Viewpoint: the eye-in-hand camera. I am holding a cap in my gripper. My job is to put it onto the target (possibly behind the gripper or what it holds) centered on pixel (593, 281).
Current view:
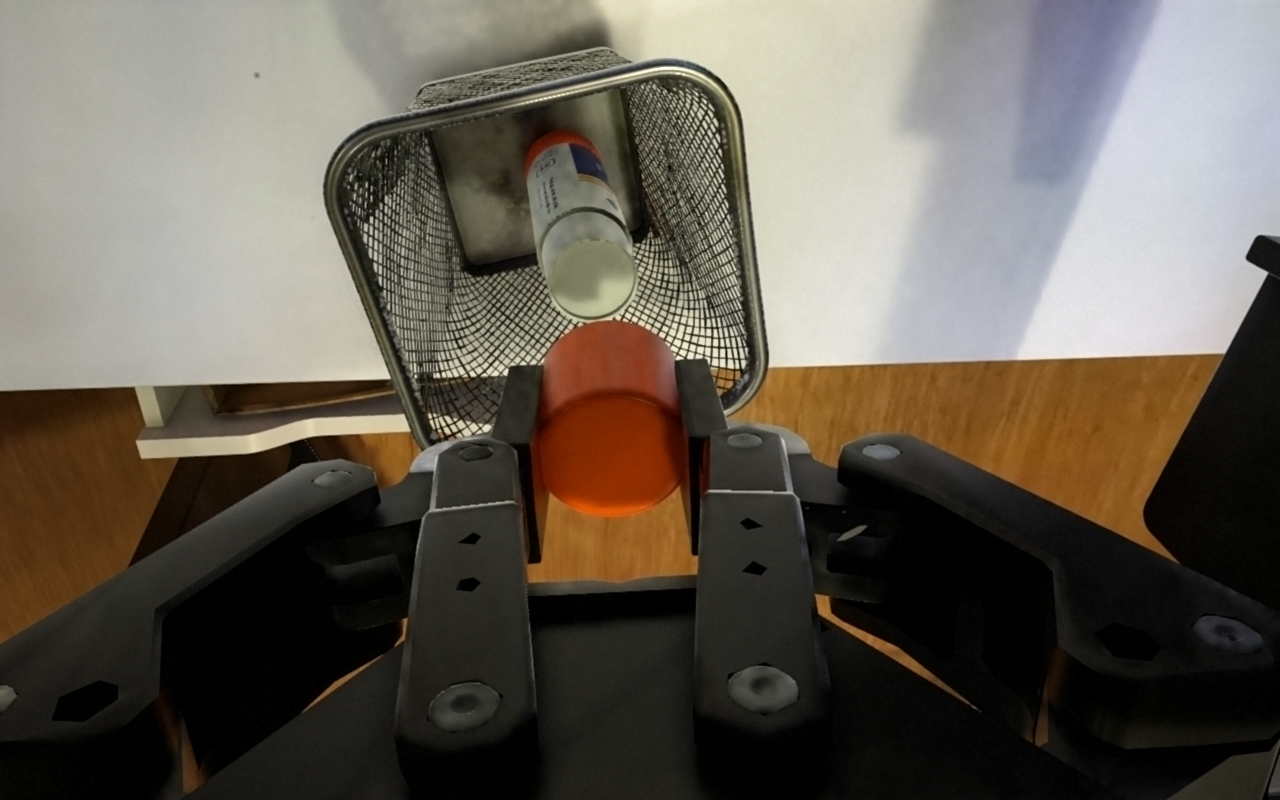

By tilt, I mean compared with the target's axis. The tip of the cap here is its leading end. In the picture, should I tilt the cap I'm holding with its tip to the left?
Yes
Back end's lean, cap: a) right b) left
b
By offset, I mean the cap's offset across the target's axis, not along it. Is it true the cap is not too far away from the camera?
Yes
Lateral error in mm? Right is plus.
-1.8 mm
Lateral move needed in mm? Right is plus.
1.8 mm
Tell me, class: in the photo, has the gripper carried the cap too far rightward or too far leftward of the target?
It has carried it too far leftward.
